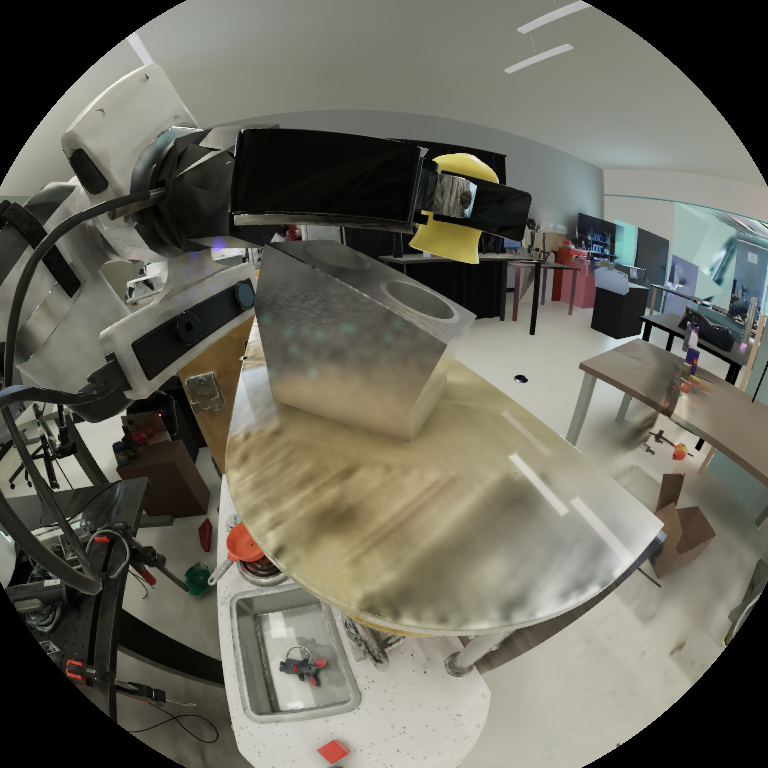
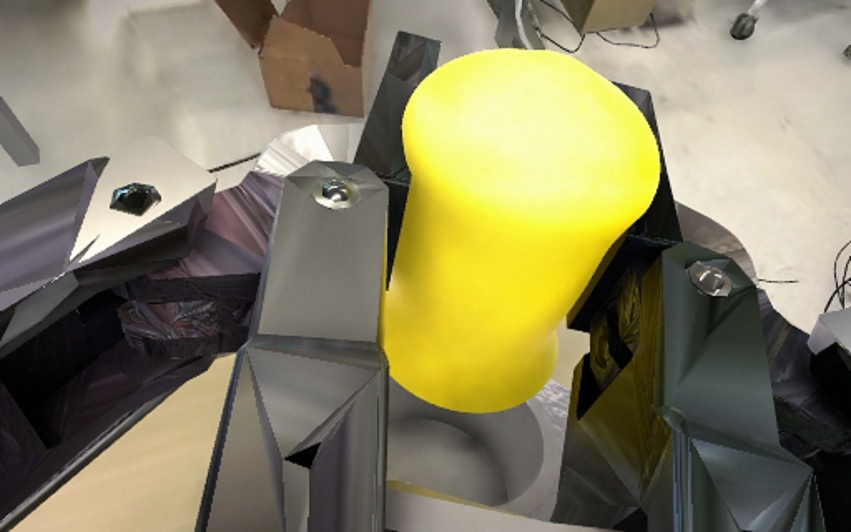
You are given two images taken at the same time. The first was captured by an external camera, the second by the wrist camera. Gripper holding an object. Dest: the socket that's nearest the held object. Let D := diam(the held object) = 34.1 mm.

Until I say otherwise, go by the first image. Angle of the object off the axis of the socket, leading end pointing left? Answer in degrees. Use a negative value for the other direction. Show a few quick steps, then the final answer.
Leading end at x=443, y=253
30 mm back along its center line: x=458, y=193
If it were straight, that would be at x=470, y=197
The difference has a component of 11.9 px left
At about 2.24 px/mm, that's 11.9 / 2.24 = 5.3 mm
Its rear end leans asin(5.3 / 30) = 10° that way, so its leading end points right
Answer: -10
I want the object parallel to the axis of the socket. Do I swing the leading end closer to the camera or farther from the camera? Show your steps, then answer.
If it were straight, the object would be seen about 82° from end-on
It's seen about 85° from end-on
Its rear end leans 85 - 82 = 3° farther from the camera, so its leading end points closer to the camera
Answer: farther
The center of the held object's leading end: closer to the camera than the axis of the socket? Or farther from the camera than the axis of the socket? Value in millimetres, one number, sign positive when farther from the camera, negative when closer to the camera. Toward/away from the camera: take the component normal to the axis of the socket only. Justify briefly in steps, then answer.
The first image: leading end at x=443, y=253, socket at x=420, y=299
The second image: leading end at x=462, y=326, socket at x=459, y=424
Let g be the gap along the axis, d the offset away from the first image's camera, and s the offset to the right in the first image
s ≈ 0.9 mm
In the first image it looks 24.6 mm out along the axis: 0.95 g + 0.3 d = 24.6
In the second image it looks -6.5 mm across the axis (right is positive): -0.97 d - 0.23 s = -6.5
Solving: g = 23.8 mm, d = 6.5 mm
Answer: 6.5
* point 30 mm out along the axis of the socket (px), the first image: x=446, y=242
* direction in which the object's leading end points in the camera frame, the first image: [-0.19, 0.82, 0.53]
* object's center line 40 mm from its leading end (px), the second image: x=532, y=136
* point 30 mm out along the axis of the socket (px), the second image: x=509, y=314
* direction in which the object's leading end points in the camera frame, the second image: [-0.18, 0.67, 0.72]
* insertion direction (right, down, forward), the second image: [-0.24, 0.78, 0.58]
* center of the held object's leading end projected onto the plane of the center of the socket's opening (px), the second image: x=429, y=411
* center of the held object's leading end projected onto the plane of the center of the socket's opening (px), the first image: x=423, y=296
